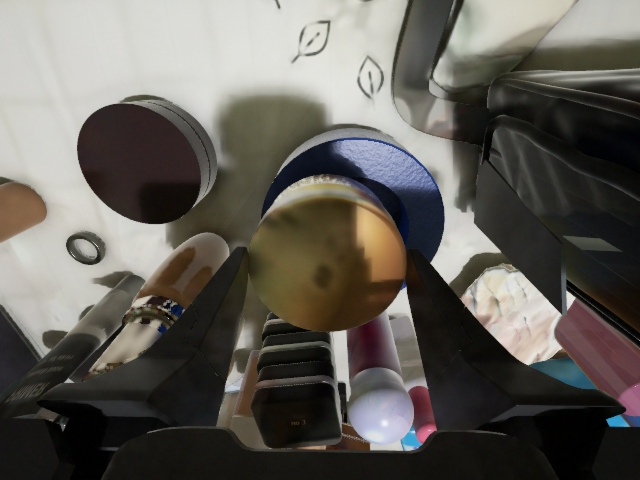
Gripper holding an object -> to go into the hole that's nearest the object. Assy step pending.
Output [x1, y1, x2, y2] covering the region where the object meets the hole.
[200, 50, 470, 320]
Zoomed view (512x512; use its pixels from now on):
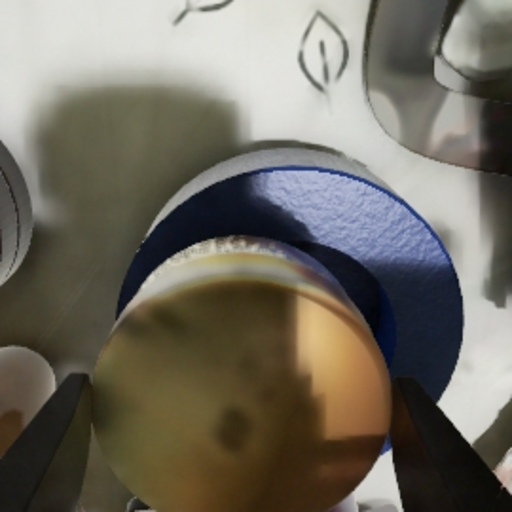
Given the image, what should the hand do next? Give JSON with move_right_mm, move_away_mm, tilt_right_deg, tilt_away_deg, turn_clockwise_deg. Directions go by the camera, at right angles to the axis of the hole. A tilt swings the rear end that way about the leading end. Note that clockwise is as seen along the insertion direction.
{"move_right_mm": 14.5, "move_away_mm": 11.2, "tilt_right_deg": 0, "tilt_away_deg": 2, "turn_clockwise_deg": 0}
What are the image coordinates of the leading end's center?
[240, 350]
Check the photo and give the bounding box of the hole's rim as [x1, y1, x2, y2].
[180, 240, 396, 434]
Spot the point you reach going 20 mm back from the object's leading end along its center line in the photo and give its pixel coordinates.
[240, 382]
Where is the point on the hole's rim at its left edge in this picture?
[181, 351]
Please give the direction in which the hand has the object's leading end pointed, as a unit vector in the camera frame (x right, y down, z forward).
[0.02, -0.43, 0.90]
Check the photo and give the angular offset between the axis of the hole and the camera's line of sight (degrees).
26.0
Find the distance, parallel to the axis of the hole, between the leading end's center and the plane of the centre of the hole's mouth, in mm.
25 mm
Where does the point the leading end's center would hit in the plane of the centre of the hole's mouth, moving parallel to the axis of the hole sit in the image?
[241, 317]
